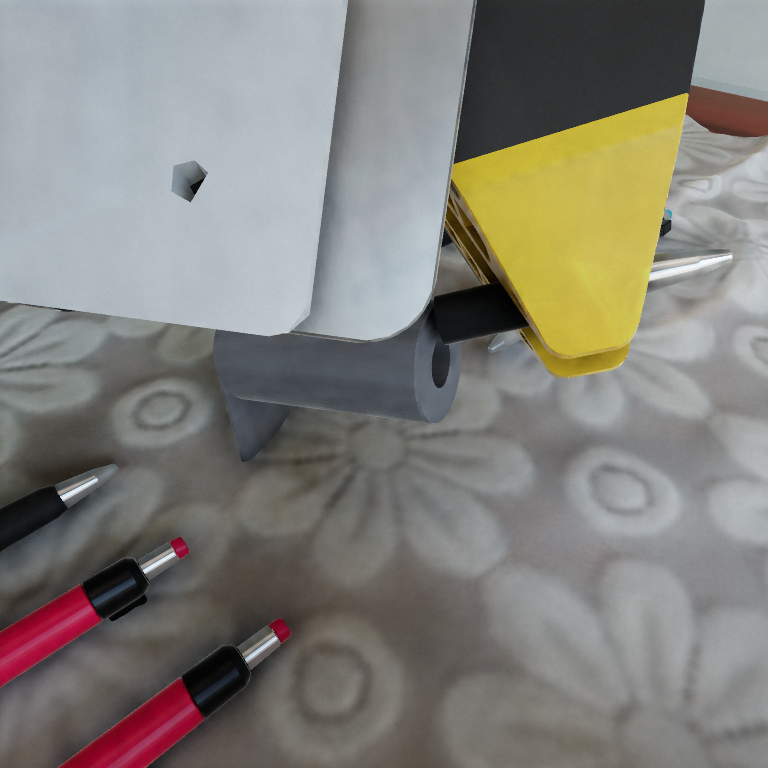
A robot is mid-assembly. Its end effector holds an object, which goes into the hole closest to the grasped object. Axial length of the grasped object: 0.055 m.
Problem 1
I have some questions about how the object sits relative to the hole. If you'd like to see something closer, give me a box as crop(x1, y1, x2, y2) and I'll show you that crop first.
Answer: crop(360, 220, 580, 440)
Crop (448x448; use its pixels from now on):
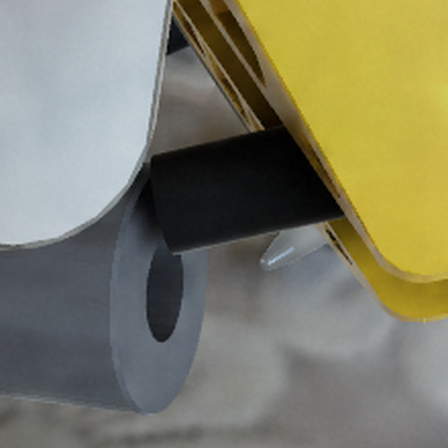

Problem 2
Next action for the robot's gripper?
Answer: Tilt the object's rear end 15° down in the image and 11° towards the camera, pivoting on its leading end. Shift the object 9.2 mm down in the image and 7.9 mm away from the camera. Then slide it straight in.
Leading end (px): [164, 205]
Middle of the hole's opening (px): [165, 290]
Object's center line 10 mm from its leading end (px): [258, 183]
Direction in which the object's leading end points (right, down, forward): [-0.94, 0.19, 0.29]
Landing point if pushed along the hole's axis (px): [144, 204]
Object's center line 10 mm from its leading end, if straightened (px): [256, 208]
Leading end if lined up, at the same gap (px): [184, 291]
